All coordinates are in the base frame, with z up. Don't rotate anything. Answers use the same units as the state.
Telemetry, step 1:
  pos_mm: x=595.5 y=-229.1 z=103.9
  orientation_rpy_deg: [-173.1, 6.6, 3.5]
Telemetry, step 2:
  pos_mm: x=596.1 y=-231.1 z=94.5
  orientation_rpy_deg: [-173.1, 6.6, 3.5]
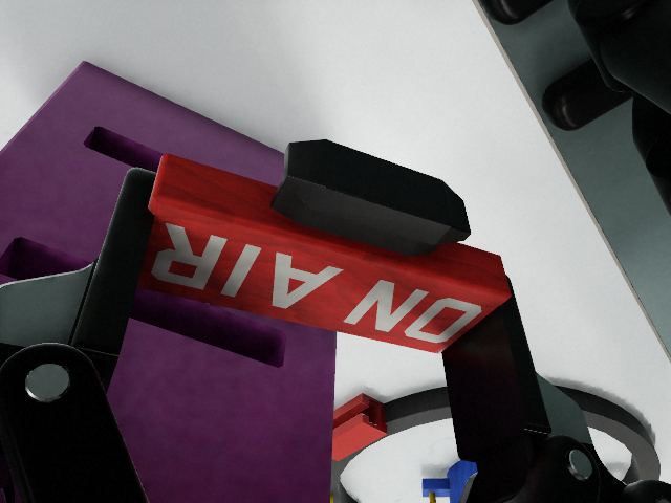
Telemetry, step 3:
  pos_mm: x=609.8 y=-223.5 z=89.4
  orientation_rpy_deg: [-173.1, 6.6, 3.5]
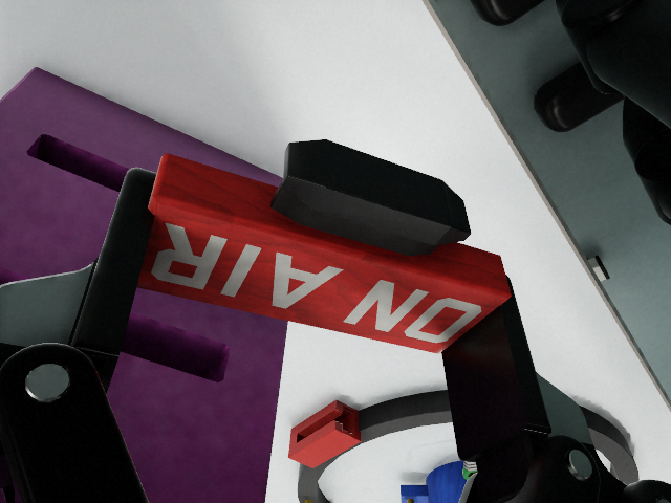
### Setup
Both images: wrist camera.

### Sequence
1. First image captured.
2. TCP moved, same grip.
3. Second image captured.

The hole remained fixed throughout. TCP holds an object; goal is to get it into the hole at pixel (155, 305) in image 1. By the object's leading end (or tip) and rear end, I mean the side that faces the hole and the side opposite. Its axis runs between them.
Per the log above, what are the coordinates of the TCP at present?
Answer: x=609.8 y=-223.5 z=89.4

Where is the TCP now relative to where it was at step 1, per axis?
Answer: x=14.3 y=5.6 z=-14.5

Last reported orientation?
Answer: [-173.1, 6.6, 3.5]

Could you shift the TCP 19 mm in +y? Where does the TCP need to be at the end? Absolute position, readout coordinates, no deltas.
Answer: x=609.8 y=-204.5 z=89.4
